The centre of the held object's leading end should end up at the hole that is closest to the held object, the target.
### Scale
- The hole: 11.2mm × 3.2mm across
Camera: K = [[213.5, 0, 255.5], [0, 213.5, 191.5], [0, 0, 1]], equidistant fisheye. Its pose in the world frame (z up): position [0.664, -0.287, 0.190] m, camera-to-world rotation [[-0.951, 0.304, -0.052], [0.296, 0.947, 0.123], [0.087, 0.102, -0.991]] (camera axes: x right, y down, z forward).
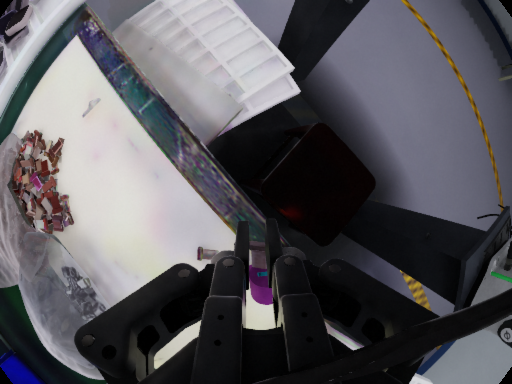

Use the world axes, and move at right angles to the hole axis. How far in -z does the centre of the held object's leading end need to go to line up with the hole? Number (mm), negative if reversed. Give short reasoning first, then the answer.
Move right ≈ 4.9 mm, along [-0.96, 0.26, 0.10]
Move away from the camera ≈ 0.7 mm, along [-0.19, -0.35, -0.92]
z: 4.9 × 0.1 + 0.7 × -0.92 = -0.2 mm
Answer: 0.2
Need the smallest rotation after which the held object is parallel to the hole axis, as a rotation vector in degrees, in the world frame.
[-11, 3, 2]
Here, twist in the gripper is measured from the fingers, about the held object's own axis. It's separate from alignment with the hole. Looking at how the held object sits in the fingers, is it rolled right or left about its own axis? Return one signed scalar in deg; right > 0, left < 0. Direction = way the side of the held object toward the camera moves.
-19
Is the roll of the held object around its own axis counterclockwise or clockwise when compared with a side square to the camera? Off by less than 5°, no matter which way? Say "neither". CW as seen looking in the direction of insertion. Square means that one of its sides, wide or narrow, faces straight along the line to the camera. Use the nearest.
Clockwise
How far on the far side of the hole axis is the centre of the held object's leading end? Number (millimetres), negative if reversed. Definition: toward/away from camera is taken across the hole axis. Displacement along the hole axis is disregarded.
-0.7
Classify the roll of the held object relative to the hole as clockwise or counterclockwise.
Clockwise
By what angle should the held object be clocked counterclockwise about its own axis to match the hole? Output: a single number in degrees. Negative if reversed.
24
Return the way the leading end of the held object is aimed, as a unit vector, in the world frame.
[0.24, 0.95, -0.20]
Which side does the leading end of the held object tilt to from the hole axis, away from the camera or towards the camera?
Towards
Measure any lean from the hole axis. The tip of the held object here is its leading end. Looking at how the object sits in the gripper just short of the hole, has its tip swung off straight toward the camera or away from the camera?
Its tip has swung 11° toward the camera.
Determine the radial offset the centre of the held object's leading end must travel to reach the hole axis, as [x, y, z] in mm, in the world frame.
[-4.8, 1.0, -0.2]
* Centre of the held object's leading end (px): x=259, y=267
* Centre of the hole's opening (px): x=266, y=273
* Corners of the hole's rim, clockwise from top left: x=258, y=272, x=274, y=270, x=274, y=274, x=258, y=276
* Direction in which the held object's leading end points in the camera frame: [0.03, 0.95, 0.30]
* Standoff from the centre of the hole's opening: 7.7 mm
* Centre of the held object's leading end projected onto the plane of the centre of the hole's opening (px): x=259, y=274
